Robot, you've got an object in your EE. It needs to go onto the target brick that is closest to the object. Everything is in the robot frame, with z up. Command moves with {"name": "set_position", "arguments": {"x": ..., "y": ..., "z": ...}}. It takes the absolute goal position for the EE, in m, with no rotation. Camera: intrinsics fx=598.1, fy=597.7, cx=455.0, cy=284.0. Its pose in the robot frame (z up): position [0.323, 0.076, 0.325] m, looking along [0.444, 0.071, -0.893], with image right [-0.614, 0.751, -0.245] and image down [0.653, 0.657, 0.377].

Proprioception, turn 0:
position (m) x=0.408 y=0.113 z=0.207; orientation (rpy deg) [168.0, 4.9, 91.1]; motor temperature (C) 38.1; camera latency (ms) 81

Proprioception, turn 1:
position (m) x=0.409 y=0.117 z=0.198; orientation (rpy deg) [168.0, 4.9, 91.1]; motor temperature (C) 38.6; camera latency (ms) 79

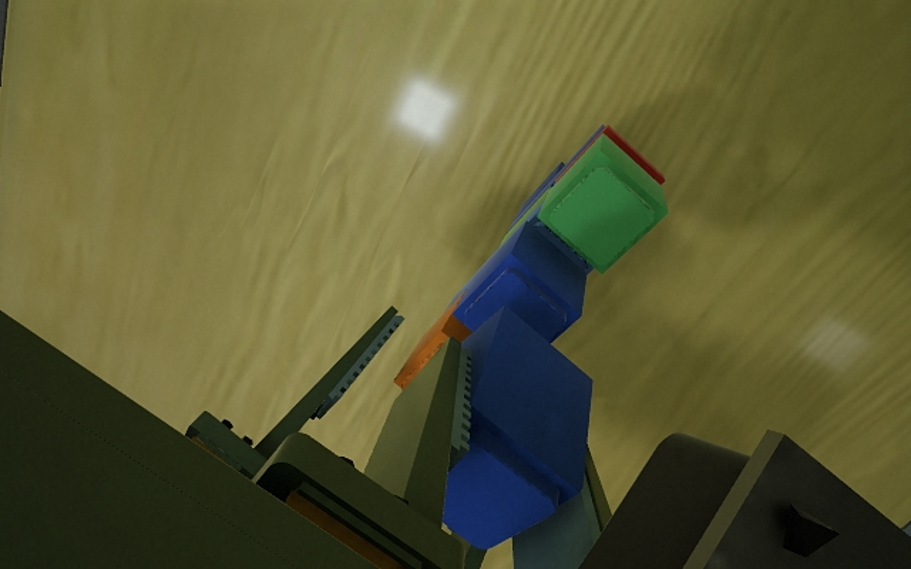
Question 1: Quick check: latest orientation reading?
[168.0, 4.9, 91.1]
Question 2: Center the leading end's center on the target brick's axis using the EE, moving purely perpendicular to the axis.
{"name": "set_position", "arguments": {"x": 0.414, "y": 0.115, "z": 0.198}}
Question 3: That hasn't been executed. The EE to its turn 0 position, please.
{"name": "set_position", "arguments": {"x": 0.408, "y": 0.113, "z": 0.207}}
